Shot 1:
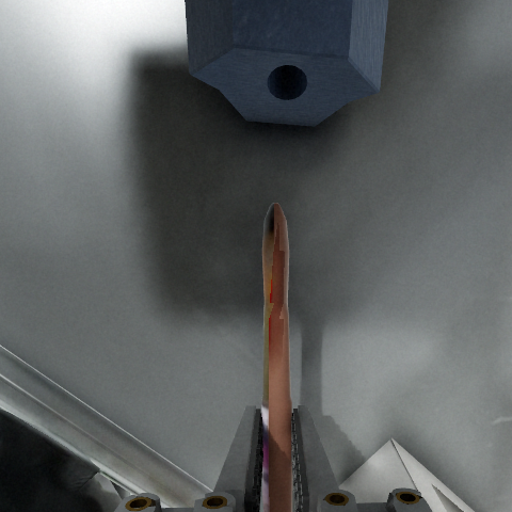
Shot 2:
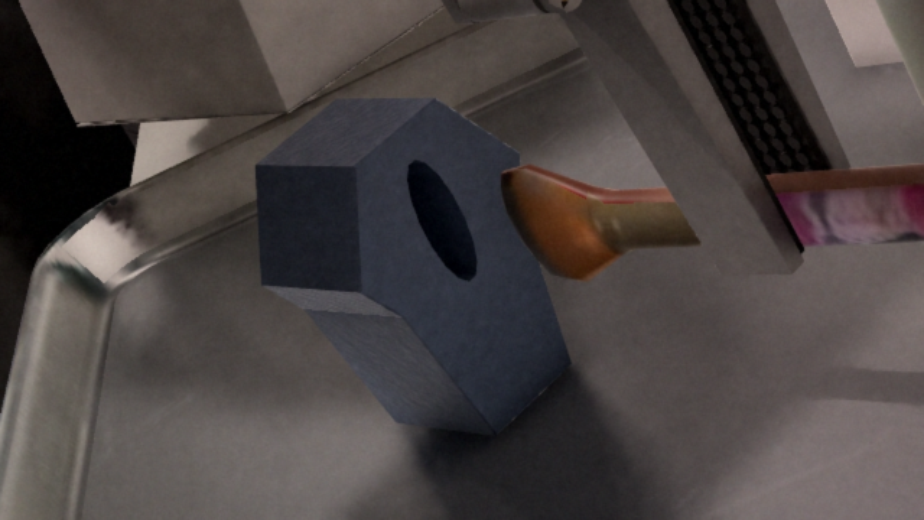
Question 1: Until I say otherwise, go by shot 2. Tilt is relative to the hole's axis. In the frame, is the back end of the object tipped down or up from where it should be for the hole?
up
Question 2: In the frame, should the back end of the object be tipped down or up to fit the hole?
down
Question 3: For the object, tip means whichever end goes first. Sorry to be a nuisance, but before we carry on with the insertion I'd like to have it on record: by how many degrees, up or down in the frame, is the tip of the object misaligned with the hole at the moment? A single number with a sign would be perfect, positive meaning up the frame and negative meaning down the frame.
-4°
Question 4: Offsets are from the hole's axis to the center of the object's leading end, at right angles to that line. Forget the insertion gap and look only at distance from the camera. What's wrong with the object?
Too close to the camera.
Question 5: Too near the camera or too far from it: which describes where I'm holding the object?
Too near the camera.
